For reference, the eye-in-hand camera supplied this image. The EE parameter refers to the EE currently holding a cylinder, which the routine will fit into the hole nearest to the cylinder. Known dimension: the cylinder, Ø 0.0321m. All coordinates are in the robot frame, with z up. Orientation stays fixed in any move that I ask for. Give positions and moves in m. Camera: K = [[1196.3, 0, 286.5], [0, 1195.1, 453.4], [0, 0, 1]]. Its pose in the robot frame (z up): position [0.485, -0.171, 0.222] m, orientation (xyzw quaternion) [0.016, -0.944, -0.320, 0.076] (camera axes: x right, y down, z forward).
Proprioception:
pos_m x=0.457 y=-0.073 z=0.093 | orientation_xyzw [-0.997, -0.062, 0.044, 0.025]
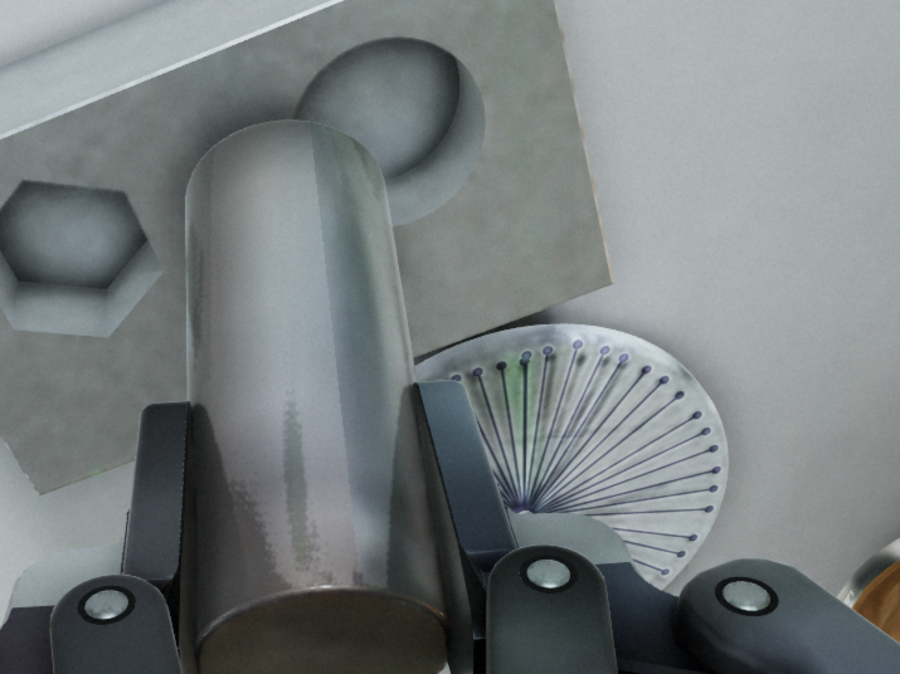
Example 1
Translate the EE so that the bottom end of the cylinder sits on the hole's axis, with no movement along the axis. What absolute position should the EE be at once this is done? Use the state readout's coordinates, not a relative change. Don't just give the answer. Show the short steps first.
Now at x=0.457 y=-0.073 z=0.093
Move by x=-0.018 y=-0.006 z=0.000
x: 0.457 - 0.018 = 0.439
y: -0.073 - 0.006 = -0.079
z: 0.093 + 0.000 = 0.093
Answer: x=0.439 y=-0.079 z=0.093

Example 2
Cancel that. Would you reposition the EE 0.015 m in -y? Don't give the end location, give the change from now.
x=0.000 y=-0.015 z=0.000
